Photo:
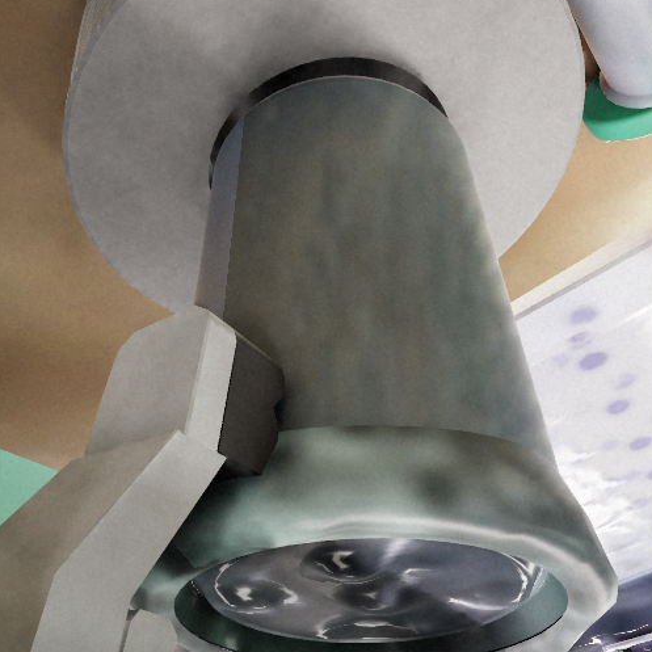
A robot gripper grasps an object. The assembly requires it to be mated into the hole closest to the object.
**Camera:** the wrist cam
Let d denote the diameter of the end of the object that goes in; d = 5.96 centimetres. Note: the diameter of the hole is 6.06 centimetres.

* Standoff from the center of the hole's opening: 0.0060 m
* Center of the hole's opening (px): (332, 171)
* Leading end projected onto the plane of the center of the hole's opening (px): (334, 166)
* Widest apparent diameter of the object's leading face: 246 px
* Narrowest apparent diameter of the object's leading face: 192 px
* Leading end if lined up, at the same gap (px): (336, 186)
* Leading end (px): (339, 180)
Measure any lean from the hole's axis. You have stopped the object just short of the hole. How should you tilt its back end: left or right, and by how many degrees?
Right, 9°
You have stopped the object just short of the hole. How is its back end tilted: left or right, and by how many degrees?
Left, 9°
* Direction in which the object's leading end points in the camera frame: [0.01, -0.71, 0.71]
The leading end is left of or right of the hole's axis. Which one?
Right
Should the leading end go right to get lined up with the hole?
No
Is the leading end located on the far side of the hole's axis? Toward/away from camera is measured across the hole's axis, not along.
No
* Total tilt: 9°
